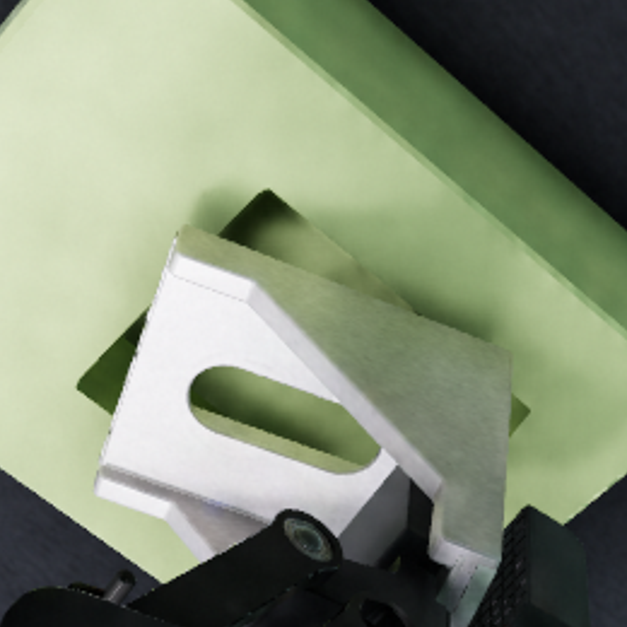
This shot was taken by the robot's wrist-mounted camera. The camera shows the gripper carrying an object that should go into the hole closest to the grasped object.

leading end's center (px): (309, 397)
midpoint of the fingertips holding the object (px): (453, 537)
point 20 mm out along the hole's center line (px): (286, 501)
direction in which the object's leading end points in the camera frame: [0.07, -0.56, 0.83]
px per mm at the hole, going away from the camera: 7.1
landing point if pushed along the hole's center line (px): (311, 388)

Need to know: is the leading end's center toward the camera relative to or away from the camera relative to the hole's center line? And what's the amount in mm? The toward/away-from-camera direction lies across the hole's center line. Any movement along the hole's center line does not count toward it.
2 mm toward

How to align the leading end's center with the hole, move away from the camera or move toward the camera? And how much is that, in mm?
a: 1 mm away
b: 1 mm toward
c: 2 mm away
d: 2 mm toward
c

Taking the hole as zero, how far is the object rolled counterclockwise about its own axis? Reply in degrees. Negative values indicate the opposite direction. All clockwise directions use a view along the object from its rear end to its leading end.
+21

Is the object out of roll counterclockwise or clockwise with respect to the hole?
counterclockwise

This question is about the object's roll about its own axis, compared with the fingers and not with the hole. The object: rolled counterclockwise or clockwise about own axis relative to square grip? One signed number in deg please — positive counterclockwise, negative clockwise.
+14
